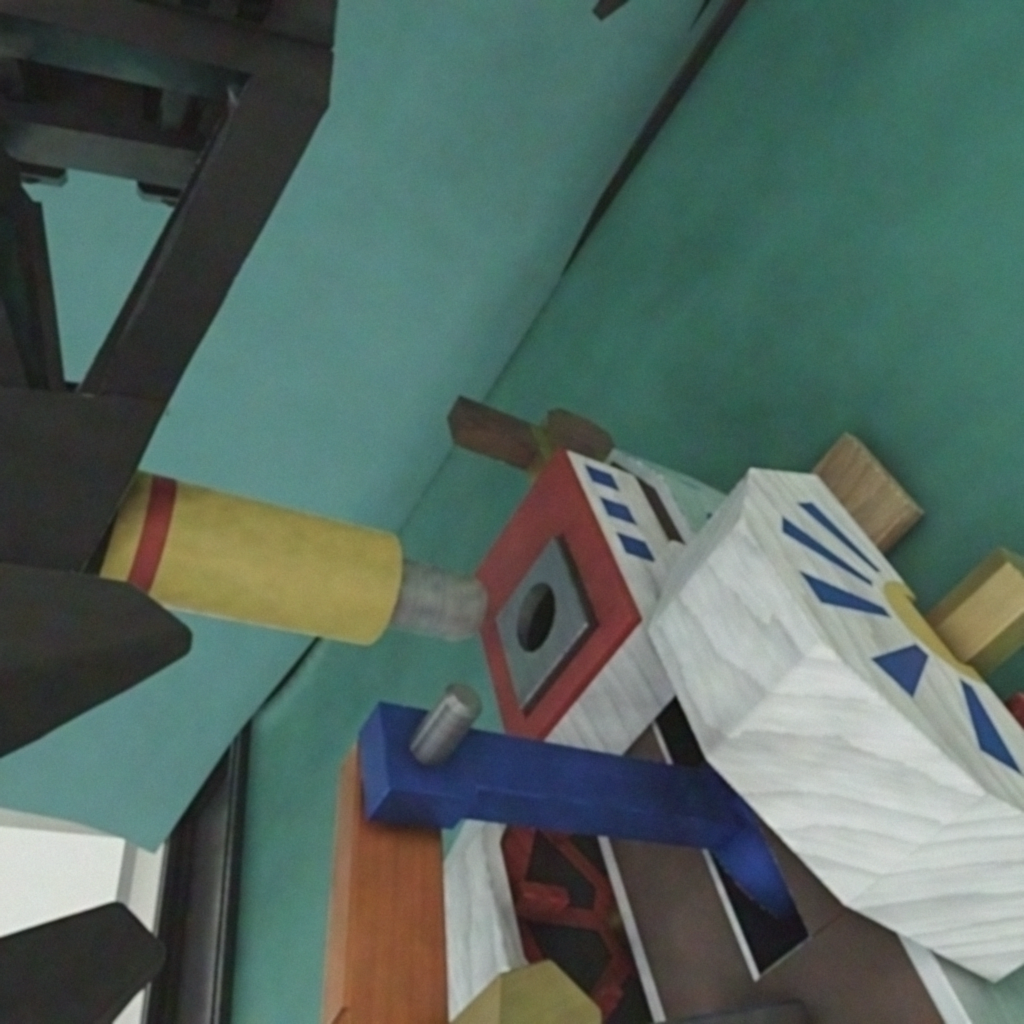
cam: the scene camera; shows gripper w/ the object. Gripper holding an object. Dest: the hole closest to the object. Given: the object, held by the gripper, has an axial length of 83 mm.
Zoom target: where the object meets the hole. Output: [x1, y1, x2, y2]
[150, 370, 640, 860]
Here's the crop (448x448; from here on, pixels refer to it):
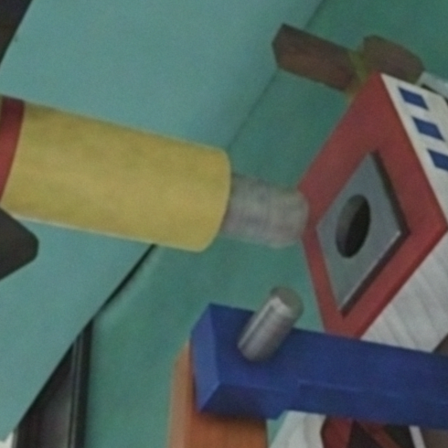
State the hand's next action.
Move the object 2 mm up in the image and 5 mm toward the camera. Then push it straight in.
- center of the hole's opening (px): [352, 226]
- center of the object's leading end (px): [295, 219]
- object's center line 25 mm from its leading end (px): [191, 196]
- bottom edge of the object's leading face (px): [289, 247]
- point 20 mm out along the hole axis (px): [274, 205]
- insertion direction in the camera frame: [0.85, 0.27, 0.45]
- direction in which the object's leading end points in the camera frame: [0.85, 0.24, 0.46]
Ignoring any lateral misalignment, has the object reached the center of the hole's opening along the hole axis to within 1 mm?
no
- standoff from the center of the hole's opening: 12 mm
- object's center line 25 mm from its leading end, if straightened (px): [192, 192]
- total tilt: 2°
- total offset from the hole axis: 5 mm
